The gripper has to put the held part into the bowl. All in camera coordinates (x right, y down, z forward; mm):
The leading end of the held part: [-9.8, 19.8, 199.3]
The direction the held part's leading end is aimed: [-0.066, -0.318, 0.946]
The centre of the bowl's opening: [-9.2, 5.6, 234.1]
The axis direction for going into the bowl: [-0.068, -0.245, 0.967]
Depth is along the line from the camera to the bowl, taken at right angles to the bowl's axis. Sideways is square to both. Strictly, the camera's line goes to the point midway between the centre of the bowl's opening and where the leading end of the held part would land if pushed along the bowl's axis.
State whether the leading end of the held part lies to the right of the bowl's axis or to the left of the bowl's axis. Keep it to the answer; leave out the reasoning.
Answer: Left
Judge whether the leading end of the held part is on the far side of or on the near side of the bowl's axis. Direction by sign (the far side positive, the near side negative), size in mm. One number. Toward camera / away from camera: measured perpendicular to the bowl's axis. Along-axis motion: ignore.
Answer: +5
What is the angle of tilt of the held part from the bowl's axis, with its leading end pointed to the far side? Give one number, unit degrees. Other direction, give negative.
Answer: -4
